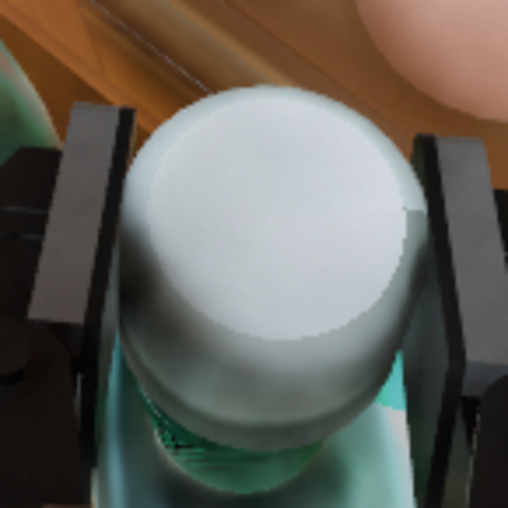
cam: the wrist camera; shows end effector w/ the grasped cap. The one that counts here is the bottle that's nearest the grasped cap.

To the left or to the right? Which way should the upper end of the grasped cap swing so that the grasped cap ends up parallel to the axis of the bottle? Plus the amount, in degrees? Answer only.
10.0° left
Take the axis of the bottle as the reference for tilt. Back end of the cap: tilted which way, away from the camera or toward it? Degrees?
Away from the camera, 1.6°
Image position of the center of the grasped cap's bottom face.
[258, 306]
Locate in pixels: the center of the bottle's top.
[225, 349]
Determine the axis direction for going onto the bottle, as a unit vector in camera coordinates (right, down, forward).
[0.14, 0.51, 0.85]
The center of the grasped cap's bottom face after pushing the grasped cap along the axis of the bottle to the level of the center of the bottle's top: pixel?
[269, 343]
